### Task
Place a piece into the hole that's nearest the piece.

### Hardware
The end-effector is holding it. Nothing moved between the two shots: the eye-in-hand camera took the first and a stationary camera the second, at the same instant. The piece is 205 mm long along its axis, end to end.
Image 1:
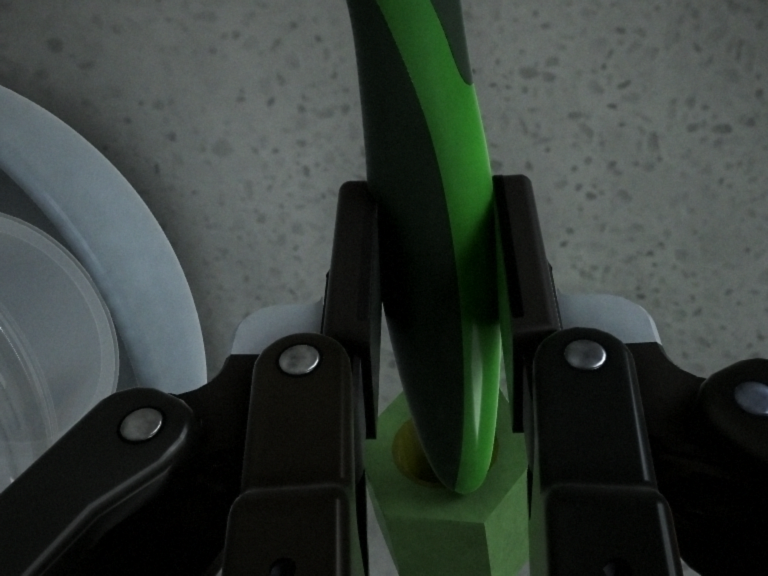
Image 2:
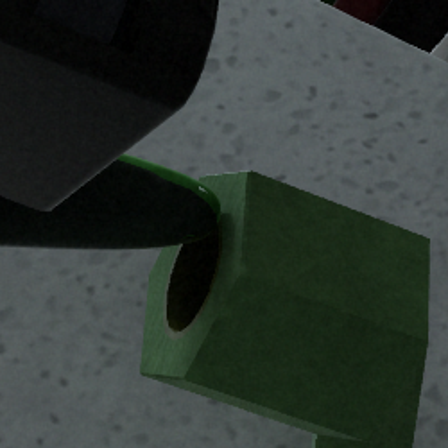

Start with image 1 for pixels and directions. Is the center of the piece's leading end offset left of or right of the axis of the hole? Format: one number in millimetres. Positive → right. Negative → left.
2.7
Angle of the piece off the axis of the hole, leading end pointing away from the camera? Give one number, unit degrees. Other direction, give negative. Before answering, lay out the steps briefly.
If it were straight, the piece would be seen about 33° from end-on
It's seen about 49° from end-on
Its rear end leans 49 - 33 = 16° away from the camera, so its leading end points towards the camera
So: -16
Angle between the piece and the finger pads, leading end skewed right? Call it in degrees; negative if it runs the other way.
4
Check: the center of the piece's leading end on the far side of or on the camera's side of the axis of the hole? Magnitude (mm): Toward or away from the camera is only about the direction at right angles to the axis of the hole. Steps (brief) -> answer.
Image 1: leading end at [465, 488], hole at [444, 446]
Image 2: leading end at [220, 214], hole at [192, 274]
Let g be the gap along the axis, d the offset away from image 1's camera, and s the offset to the right in image 1
s ≈ 2.7 mm
In image 1 it looks -8.4 mm out along the axis: 0.58 g + 0.82 d - 0.01 s = -8.4
In image 2 it looks -1.0 mm out along the axis: 0.94 g + 0.22 d + 0.28 s = -1.0
Solving: g = 0.6 mm, d = -10.7 mm
So: 10.7 mm to the camera's side
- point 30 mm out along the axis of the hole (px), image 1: [427, 348]
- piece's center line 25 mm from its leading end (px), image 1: [451, 380]
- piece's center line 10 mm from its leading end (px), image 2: [156, 206]
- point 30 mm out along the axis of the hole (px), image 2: [16, 211]
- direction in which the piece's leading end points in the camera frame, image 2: [0.98, 0.12, 0.17]
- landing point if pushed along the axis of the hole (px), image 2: [223, 215]
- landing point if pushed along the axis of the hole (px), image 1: [465, 489]
